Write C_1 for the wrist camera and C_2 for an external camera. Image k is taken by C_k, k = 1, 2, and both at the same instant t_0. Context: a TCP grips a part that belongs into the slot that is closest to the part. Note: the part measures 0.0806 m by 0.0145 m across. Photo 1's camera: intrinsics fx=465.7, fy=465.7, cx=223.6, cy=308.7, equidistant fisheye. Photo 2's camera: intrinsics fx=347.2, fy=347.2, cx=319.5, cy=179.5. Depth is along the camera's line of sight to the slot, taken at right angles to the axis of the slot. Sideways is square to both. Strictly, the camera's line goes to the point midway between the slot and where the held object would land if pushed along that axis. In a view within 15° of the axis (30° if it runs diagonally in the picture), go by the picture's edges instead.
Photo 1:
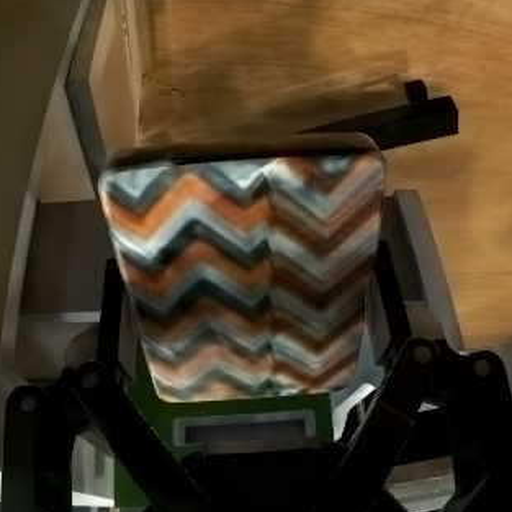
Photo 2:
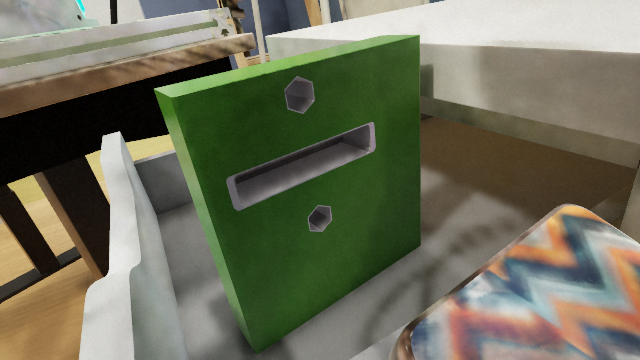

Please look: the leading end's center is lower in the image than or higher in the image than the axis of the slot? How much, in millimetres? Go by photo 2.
lower, 5.2 mm

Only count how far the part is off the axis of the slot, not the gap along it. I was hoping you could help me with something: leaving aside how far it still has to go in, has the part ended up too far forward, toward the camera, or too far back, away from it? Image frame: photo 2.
forward

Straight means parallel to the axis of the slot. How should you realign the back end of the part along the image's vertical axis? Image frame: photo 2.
Tilt it up

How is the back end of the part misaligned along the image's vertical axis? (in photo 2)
Tilted down

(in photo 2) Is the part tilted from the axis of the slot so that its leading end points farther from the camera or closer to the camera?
closer

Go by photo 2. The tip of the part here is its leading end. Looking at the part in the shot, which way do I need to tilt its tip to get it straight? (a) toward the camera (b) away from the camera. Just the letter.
b
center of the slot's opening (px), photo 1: x=243, y=428
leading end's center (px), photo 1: x=255, y=385
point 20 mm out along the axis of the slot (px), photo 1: x=242, y=422
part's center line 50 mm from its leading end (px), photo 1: x=250, y=296
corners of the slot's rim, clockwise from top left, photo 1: x=178, y=419, x=308, y=410, x=310, y=436, x=179, y=444
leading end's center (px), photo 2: x=485, y=266
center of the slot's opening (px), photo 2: x=311, y=162
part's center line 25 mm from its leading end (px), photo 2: x=571, y=343
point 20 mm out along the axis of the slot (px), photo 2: x=334, y=173
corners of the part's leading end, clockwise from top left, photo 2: x=397, y=330, x=566, y=198, x=541, y=226, x=383, y=353
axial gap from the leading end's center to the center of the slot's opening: 101.9 mm
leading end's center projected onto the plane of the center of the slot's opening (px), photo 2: x=297, y=166
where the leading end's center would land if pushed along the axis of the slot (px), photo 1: x=257, y=428
